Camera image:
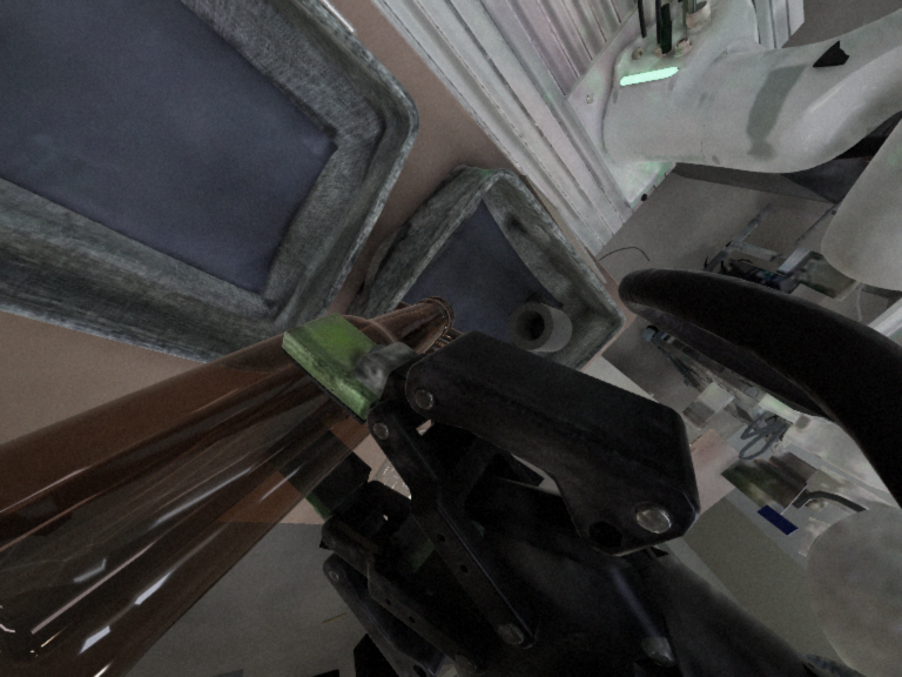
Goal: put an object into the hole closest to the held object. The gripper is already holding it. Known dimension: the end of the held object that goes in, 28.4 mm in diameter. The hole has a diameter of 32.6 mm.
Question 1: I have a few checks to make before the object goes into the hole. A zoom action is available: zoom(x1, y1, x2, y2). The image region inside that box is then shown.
zoom(300, 100, 620, 420)
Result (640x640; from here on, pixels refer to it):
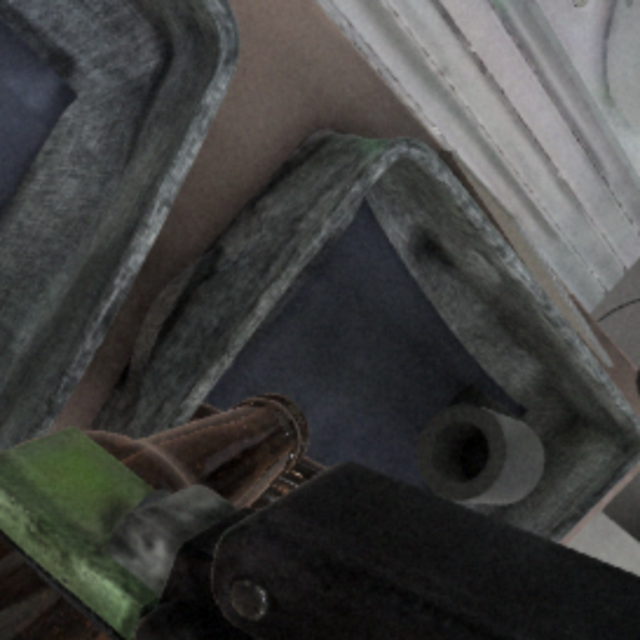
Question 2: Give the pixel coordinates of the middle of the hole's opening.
x=459, y=452
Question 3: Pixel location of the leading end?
x=276, y=429
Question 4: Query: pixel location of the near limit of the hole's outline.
x=488, y=457
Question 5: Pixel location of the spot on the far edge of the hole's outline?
x=432, y=446
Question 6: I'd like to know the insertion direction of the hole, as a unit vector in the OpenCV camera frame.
[0.62, 0.07, 0.78]
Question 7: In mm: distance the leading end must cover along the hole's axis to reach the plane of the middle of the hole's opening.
Can't tell exactly from this far: roughly 125 to 161 mm. A closer look would settle it.
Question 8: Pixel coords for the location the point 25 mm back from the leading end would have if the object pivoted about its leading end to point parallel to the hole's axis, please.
x=223, y=418
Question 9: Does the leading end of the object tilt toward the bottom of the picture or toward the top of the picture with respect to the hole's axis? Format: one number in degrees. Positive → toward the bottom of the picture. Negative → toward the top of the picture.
-21
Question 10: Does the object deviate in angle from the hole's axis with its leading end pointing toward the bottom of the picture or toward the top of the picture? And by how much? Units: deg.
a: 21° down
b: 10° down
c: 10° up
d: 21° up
d
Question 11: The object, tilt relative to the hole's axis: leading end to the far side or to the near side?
Far side
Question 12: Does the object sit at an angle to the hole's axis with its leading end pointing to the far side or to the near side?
Far side
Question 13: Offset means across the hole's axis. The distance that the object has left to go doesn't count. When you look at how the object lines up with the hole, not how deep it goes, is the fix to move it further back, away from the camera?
Yes
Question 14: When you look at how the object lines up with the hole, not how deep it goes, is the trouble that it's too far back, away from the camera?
No
